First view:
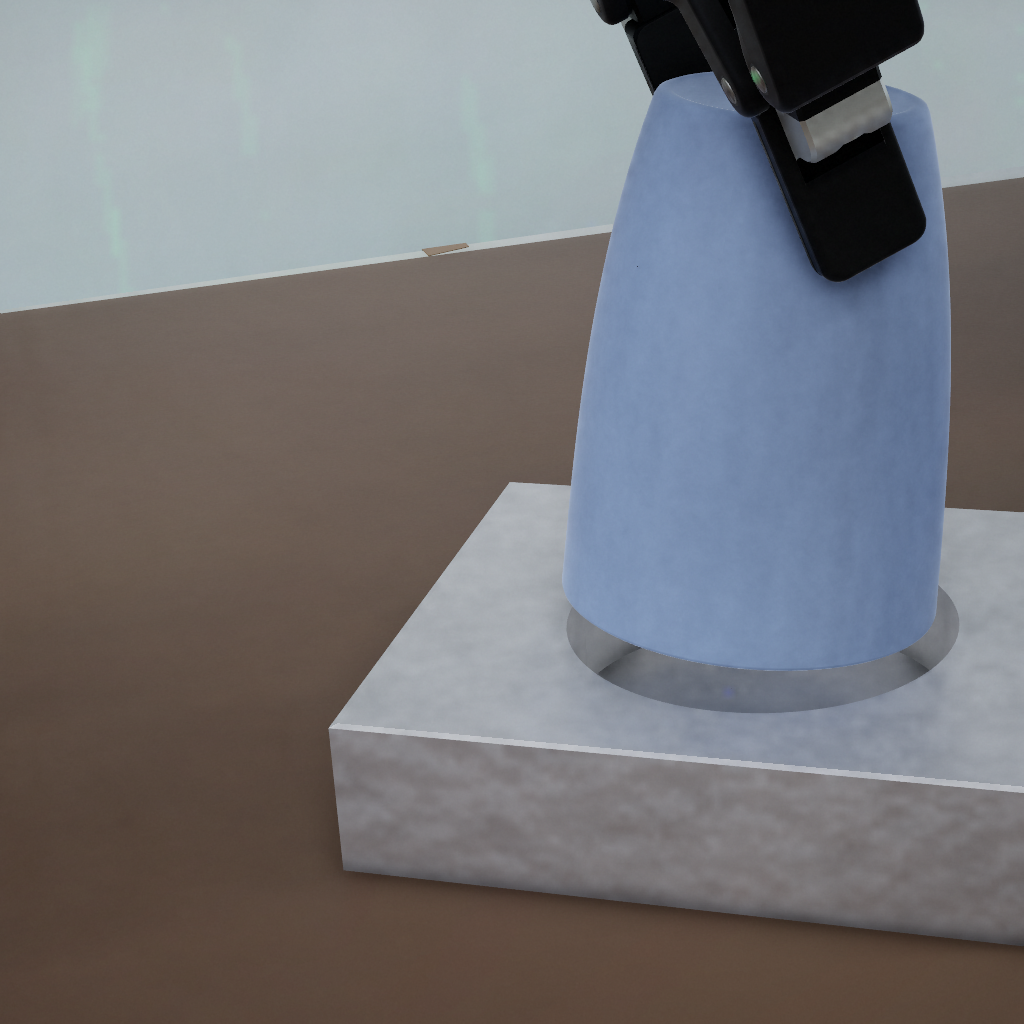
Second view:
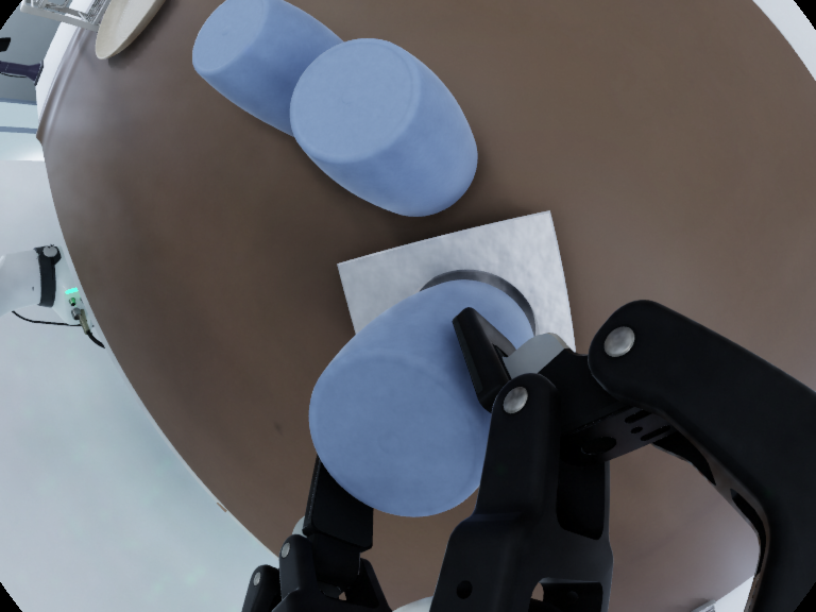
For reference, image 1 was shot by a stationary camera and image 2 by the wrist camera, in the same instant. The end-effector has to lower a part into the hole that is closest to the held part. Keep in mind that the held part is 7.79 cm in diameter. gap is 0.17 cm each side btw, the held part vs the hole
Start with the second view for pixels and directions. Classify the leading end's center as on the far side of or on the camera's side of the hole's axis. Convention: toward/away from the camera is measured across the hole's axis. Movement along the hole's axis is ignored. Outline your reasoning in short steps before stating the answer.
The second view: leading end at (463, 351), hole at (467, 342)
The first view: leading end at (747, 593), hole at (761, 619)
Let g be the gap along the axis, d the offset away from the second view's camera, and s the offset to the right in the second view
s ≈ -0.2 mm
In the second view it looks 5.0 mm out along the axis: 0.3 g + 0.95 d = 5.0
In the first view it looks 5.4 mm out along the axis: 0.9 g + 0.28 d - 0.34 s = 5.4
Solving: g = 4.8 mm, d = 3.8 mm
=> Far side
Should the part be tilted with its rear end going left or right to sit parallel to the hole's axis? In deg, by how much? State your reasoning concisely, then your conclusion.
Leading end at (463, 351)
50 mm back along its center line: (440, 380)
If it were straight, that would be at (451, 389)
The difference has a component of 12.9 px left
At about 2.43 px/mm, that's 12.9 / 2.43 = 5.3 mm
Its rear end leans asin(5.3 / 50) = 6° that way, so its leading end points right
=> Right, 6°
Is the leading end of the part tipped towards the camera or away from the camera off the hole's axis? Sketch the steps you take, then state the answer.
Leading end at (463, 351)
50 mm back along its center line: (440, 380)
If it were straight, that would be at (451, 389)
The difference has a component of 4.7 px towards the camera
At about 2.2 px/mm, that's 4.7 / 2.2 = 2.1 mm
Its rear end leans asin(2.1 / 50) = 2° that way, so its leading end points away from the camera
=> Away
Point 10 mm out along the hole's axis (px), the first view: (760, 576)
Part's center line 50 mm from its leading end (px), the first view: (767, 365)
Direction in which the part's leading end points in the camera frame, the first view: [-0.04, 0.93, 0.36]
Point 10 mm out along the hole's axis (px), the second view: (465, 348)
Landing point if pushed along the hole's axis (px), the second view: (464, 348)
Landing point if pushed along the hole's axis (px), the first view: (748, 614)
